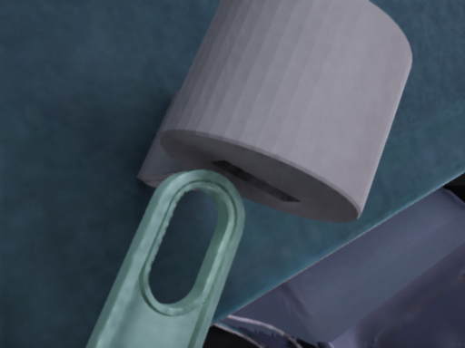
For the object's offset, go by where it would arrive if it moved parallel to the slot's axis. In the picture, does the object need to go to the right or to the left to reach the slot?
It needs to go to the right.

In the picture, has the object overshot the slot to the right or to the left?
It has overshot to the left.

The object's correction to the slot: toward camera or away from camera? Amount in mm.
Away from camera, 6 mm.

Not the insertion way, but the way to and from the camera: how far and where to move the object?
6 mm farther from the camera

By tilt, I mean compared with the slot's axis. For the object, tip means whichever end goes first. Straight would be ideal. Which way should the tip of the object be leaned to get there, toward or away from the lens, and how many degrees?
Toward the lens, 1.5°
